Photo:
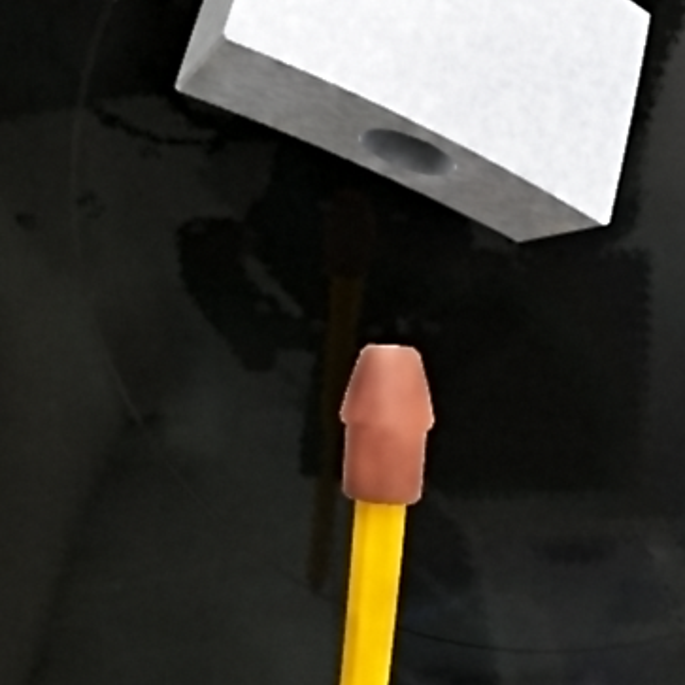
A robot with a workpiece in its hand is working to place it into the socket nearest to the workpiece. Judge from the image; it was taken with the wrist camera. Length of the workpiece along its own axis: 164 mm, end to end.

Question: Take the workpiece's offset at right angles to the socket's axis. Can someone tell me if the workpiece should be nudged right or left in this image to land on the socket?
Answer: It should be nudged left.
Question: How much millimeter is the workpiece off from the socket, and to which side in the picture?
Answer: 5 mm to the right
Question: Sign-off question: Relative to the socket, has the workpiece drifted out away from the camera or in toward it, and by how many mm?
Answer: Out away from the camera, 2 mm
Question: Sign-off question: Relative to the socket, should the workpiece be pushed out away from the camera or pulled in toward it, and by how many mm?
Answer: In toward the camera, 2 mm
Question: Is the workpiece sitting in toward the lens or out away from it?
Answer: out
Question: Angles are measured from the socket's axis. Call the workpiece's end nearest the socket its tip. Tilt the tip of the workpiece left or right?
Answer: Right
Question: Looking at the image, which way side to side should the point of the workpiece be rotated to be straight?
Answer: Right
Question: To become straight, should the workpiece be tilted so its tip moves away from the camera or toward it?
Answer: It should be tilted so its tip moves away from the camera.
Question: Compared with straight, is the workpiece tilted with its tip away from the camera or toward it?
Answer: It's tilted with its tip toward the camera.
